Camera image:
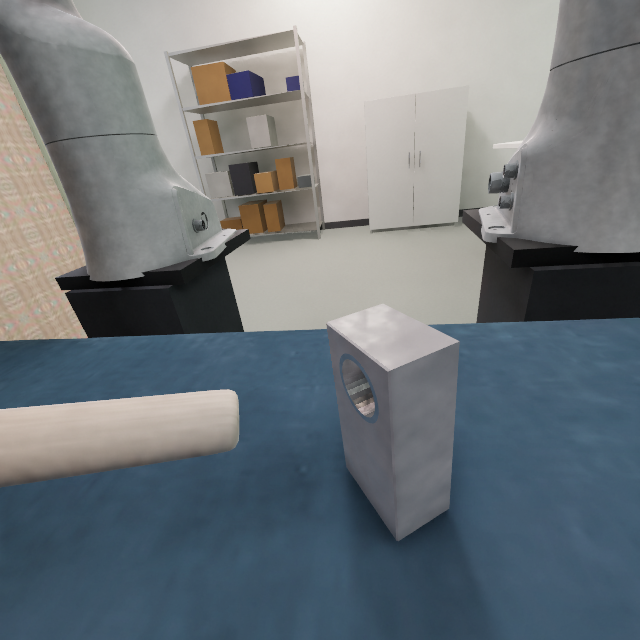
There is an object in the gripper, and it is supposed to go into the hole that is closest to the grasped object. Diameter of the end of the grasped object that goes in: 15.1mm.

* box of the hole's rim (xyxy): [342, 359, 374, 417]
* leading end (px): (238, 418)
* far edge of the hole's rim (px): (347, 391)
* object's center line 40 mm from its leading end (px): (39, 438)
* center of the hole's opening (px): (357, 388)
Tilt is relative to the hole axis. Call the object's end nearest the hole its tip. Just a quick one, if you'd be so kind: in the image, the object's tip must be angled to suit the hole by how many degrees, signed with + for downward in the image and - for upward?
-16.3°
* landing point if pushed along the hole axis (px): (350, 373)
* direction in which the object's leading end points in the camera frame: [0.95, -0.01, 0.32]
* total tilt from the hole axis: 16.7°
